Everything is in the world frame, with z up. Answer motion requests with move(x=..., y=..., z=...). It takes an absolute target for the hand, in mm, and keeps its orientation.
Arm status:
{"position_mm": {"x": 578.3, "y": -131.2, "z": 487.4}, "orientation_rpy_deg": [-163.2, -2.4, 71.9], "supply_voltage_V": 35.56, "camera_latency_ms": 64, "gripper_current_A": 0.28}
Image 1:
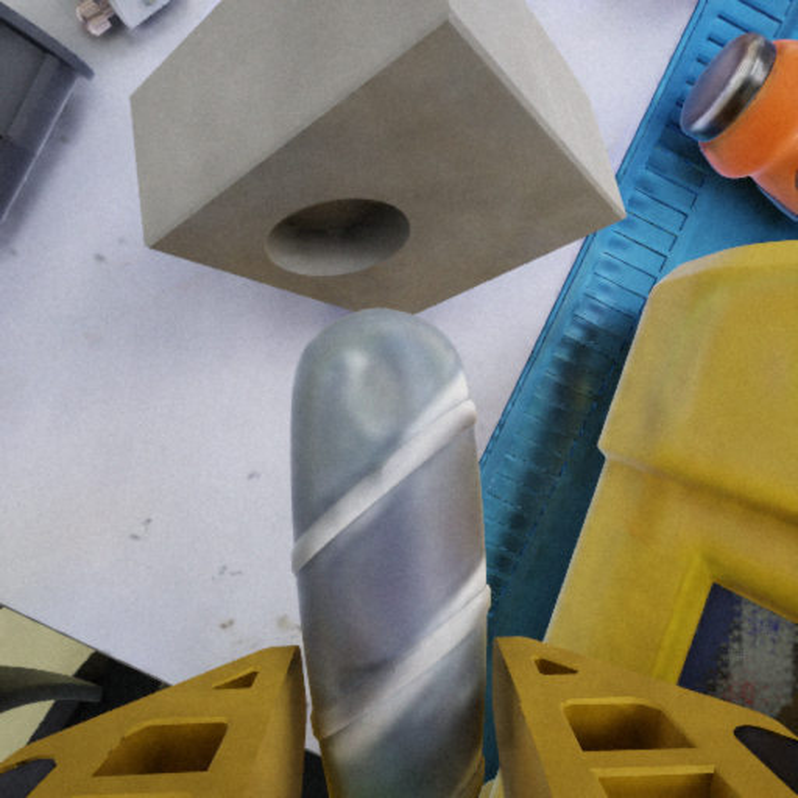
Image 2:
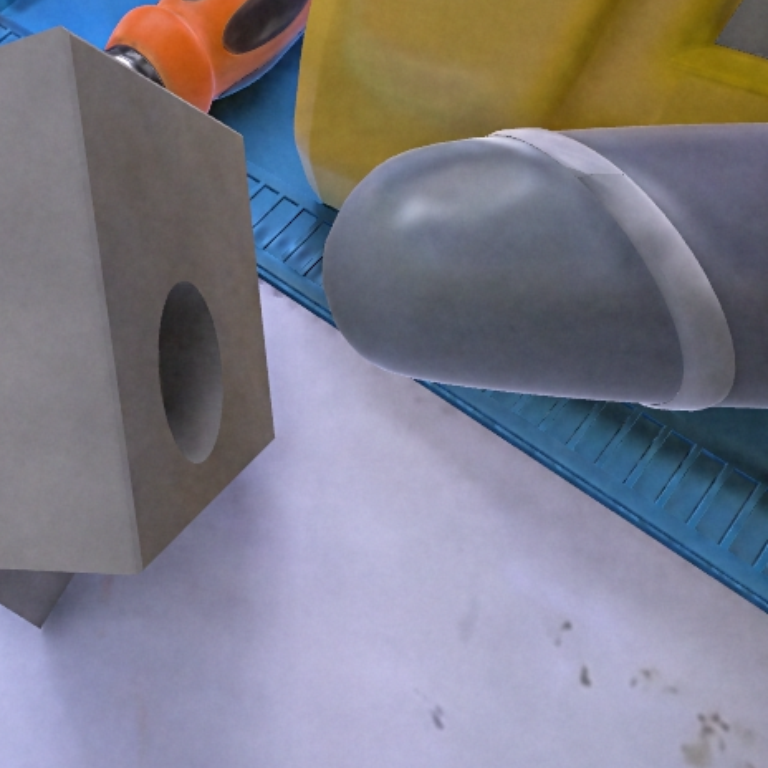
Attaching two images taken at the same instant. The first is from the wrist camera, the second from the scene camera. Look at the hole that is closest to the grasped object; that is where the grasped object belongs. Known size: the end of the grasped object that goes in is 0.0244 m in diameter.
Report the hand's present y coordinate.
-131.2 mm
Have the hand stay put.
move(x=578.3, y=-131.2, z=487.4)
